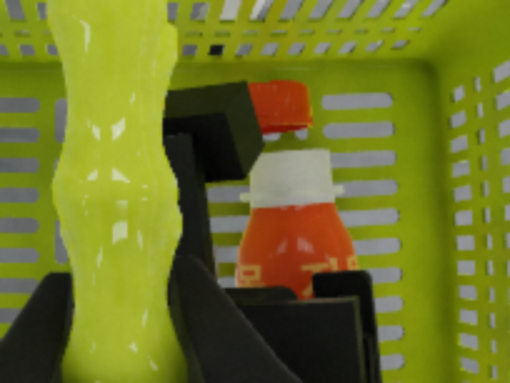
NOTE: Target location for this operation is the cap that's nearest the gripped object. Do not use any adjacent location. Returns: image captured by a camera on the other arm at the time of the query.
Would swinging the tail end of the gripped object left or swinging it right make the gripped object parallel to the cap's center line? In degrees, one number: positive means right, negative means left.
1

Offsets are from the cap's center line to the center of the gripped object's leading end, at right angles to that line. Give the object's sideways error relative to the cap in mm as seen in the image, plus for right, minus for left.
+8.3 mm

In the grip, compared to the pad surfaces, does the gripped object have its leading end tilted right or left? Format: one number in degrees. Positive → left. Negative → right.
0
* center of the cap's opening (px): [267, 130]
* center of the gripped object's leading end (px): [288, 153]
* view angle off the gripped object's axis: 86°
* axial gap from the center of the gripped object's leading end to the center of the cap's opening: 10.9 mm
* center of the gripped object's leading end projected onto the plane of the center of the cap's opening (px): [286, 128]
